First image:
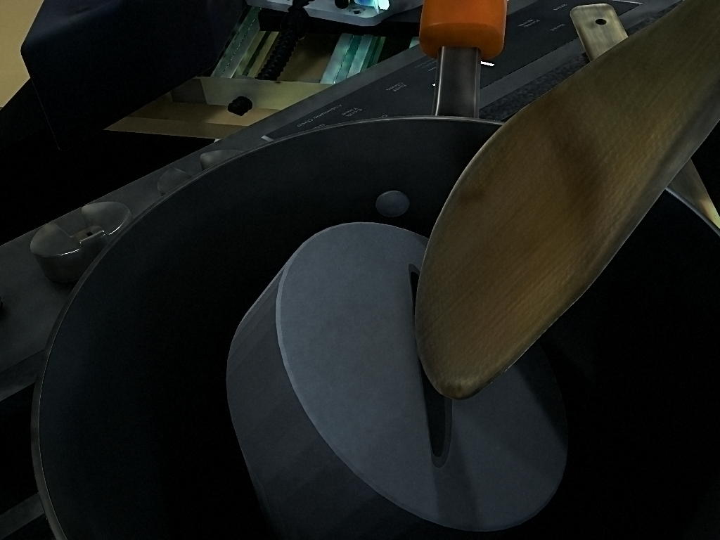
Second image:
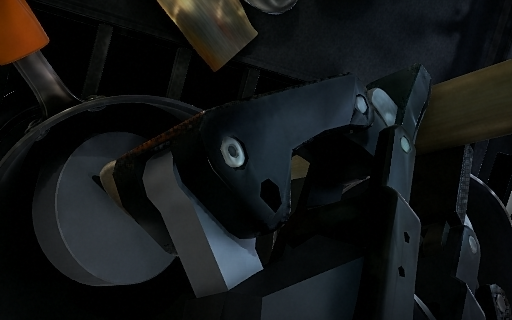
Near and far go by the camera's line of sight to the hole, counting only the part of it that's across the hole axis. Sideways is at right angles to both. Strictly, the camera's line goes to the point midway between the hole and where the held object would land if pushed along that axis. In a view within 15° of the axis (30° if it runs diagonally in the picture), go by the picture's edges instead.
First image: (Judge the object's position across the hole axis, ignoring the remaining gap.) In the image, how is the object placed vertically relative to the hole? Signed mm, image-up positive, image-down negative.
+4.6 mm
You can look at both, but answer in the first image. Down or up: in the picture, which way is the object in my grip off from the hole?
up
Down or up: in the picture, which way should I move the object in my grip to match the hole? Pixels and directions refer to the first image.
down
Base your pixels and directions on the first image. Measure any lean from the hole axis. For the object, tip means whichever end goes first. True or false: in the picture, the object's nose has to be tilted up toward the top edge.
True
